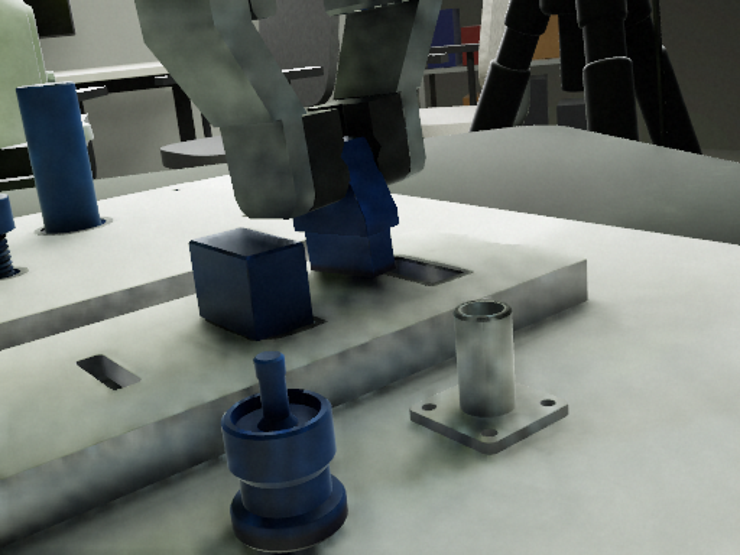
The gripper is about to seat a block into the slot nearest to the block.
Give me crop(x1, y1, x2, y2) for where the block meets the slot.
crop(190, 90, 490, 390)
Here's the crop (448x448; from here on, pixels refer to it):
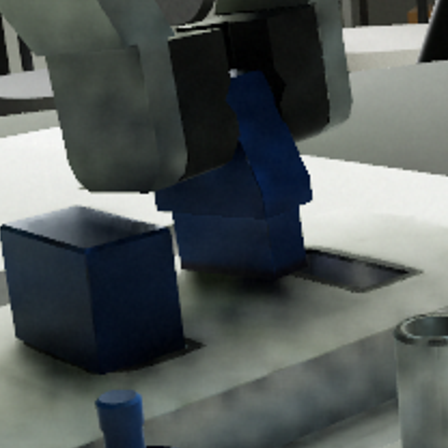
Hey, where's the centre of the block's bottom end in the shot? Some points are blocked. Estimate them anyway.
(243, 267)
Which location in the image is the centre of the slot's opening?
(334, 267)
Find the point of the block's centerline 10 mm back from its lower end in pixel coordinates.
(231, 197)
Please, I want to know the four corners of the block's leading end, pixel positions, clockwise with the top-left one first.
(180, 269), (213, 256), (308, 266), (275, 280)
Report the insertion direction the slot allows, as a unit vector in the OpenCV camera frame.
[0.09, 0.95, 0.29]
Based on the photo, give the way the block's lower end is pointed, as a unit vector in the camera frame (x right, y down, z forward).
[0.15, 0.95, 0.27]
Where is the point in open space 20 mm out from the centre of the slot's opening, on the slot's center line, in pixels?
(323, 122)
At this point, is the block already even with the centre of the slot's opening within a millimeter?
Yes
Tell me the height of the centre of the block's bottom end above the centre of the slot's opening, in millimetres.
1.0
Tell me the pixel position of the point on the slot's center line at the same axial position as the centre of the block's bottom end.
(334, 260)
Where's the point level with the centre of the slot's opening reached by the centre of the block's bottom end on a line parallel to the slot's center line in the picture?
(243, 274)
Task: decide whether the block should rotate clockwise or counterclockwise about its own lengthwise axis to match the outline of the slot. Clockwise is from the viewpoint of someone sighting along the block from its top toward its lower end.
Clockwise
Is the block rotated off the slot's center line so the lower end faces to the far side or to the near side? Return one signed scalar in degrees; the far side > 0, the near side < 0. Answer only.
-1
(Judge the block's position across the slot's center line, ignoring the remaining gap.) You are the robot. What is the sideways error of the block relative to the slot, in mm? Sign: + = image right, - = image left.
-12.5 mm
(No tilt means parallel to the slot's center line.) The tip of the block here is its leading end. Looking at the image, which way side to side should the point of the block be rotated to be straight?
Left
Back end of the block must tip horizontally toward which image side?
Right
